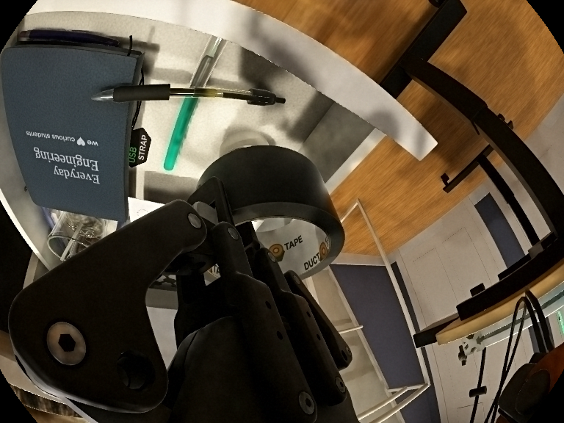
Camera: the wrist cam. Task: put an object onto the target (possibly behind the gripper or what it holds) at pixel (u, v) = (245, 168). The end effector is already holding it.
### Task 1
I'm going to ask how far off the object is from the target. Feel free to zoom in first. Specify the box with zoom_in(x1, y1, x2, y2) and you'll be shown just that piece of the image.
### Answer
zoom_in(150, 110, 330, 290)
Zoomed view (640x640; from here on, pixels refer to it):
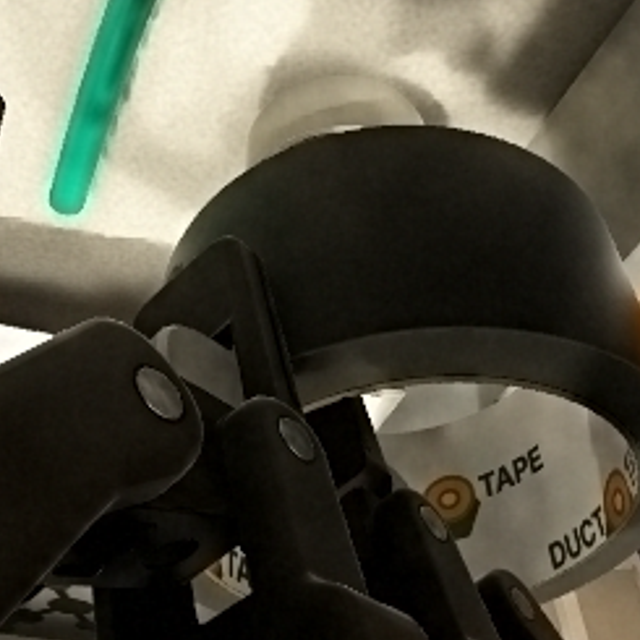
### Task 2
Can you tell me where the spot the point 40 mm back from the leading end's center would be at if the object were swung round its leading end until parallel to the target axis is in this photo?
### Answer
(418, 492)
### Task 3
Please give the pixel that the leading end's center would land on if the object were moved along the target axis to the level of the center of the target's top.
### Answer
(375, 193)
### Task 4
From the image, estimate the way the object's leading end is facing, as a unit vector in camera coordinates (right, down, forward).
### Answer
[-0.15, -0.75, 0.64]
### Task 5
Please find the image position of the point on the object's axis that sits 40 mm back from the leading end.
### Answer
(413, 485)
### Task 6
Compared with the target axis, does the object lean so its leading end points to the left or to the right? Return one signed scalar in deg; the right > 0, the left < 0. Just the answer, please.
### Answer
+1
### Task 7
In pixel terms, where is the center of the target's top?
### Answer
(341, 206)
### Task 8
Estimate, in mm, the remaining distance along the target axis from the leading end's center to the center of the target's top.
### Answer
41 mm
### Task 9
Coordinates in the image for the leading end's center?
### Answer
(393, 322)
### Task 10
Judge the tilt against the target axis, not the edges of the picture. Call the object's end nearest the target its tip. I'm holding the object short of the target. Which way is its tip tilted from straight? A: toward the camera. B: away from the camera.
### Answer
B
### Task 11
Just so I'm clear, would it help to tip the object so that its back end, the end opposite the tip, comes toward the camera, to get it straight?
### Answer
No
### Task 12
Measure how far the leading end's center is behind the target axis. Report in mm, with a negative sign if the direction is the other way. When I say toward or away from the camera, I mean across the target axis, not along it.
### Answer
-3
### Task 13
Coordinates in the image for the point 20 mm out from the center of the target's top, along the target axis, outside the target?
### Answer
(346, 264)
